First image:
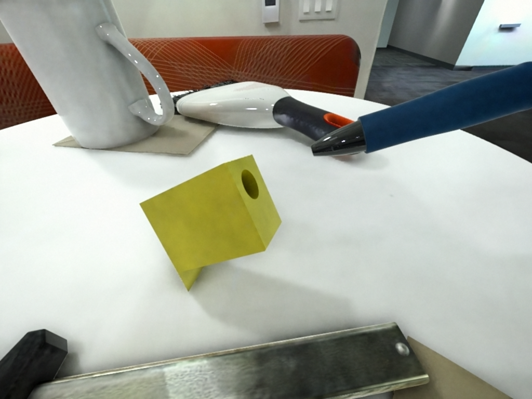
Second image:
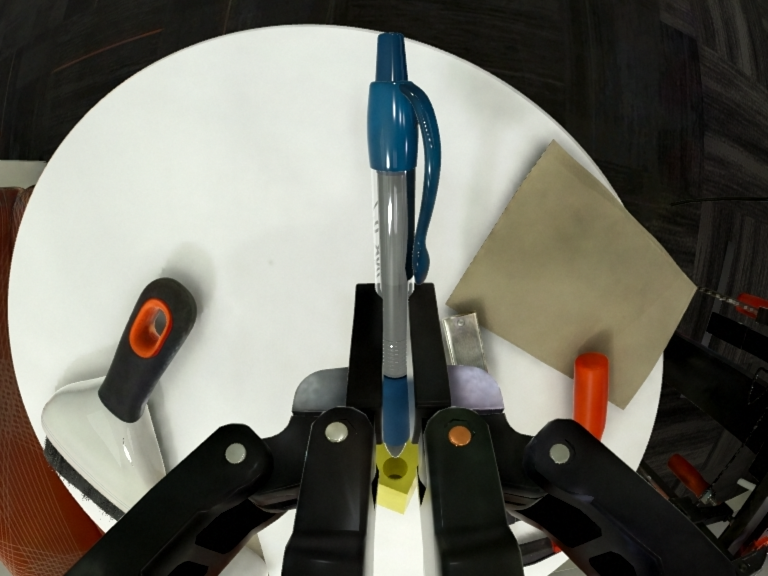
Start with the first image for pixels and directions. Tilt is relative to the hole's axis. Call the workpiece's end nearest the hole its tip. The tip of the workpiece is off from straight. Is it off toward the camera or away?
toward

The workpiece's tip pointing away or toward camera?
toward

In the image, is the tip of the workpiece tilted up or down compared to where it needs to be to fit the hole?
up

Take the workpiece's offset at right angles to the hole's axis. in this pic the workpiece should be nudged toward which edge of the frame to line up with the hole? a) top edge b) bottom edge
b

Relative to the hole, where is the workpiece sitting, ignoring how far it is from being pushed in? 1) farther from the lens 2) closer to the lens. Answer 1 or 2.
2

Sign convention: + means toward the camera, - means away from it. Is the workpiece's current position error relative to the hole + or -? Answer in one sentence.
The error is +.
